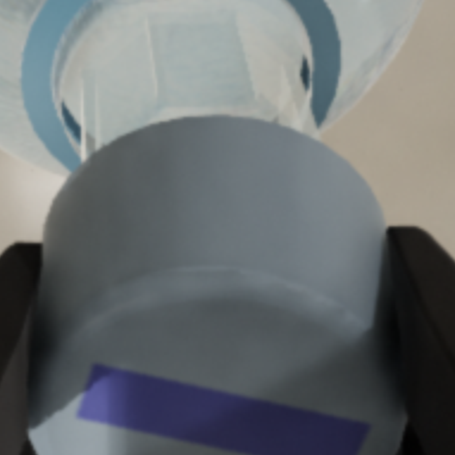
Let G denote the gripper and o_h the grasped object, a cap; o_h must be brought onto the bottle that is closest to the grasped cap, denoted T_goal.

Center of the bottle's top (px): (203, 190)
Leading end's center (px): (215, 255)
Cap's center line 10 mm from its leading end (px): (215, 347)
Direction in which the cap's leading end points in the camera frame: [0.01, -0.47, 0.88]
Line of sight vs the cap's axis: 42°
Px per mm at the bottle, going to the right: 11.1
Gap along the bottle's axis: 11.0 mm
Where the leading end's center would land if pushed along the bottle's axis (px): (200, 172)
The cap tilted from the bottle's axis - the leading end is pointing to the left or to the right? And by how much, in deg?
7° right
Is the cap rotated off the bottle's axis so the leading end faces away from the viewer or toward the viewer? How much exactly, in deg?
0°
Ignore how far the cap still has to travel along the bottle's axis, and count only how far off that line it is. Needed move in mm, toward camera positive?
-2.1 mm
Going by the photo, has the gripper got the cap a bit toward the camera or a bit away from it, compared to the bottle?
A bit toward the camera, 2.1 mm.
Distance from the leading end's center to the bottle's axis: 2.1 mm
